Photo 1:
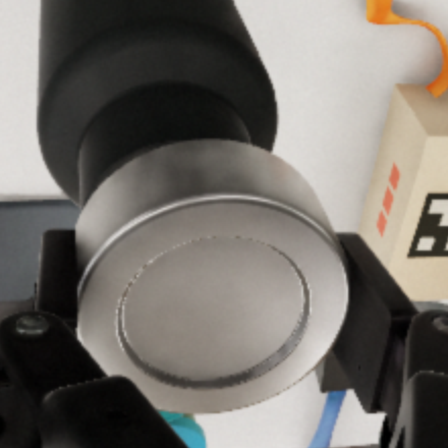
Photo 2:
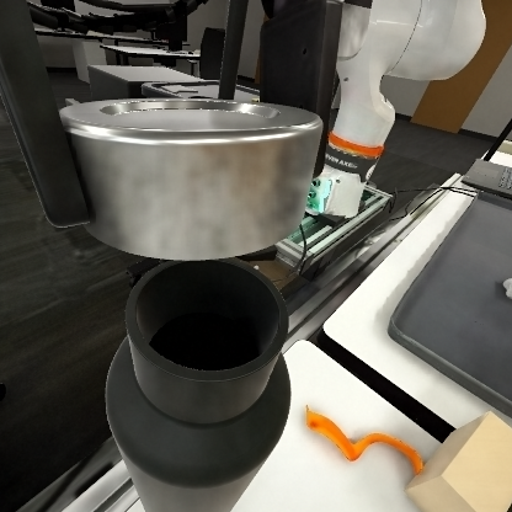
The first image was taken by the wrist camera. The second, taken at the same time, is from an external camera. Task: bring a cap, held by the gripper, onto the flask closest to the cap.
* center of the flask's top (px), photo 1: [176, 220]
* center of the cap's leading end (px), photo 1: [200, 254]
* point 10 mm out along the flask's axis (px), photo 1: [181, 247]
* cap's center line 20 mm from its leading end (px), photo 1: [213, 312]
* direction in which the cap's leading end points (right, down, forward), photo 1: [0.00, -0.56, 0.83]
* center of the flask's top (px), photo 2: [209, 304]
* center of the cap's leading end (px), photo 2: [195, 202]
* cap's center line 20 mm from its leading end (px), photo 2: [192, 118]
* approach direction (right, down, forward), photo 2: [-0.10, 0.76, 0.65]
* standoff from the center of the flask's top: 27.2 mm
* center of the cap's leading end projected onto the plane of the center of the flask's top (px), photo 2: [192, 276]
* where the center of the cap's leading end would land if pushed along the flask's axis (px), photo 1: [184, 179]
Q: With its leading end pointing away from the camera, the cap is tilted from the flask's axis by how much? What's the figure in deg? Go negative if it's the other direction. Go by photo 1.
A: +7
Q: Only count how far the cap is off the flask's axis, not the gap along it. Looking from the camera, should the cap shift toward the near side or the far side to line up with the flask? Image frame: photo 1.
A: Far side
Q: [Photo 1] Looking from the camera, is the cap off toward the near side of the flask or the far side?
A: Near side
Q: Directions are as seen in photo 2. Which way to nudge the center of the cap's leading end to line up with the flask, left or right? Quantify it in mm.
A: right, 6.0 mm
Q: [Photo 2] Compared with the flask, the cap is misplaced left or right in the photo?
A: Left
